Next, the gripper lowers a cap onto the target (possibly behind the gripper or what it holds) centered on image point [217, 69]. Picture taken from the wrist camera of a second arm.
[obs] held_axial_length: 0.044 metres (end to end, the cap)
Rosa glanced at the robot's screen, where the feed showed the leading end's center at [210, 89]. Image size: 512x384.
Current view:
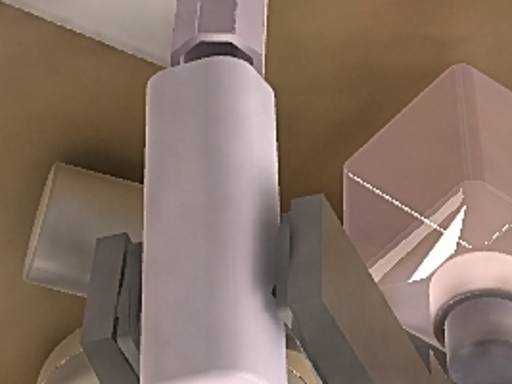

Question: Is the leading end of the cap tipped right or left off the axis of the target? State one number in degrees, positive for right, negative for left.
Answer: -5.4

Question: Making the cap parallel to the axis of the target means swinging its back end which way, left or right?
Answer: Left

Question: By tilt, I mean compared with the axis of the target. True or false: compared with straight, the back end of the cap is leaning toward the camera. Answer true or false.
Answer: false

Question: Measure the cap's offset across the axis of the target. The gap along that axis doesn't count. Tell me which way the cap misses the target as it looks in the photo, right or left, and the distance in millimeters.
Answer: Left, 1 millimeter

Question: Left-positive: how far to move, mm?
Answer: -1 mm
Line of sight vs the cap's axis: 59.2 degrees
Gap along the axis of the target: 4 mm
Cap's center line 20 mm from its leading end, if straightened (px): [200, 198]
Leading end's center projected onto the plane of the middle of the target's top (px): [212, 69]
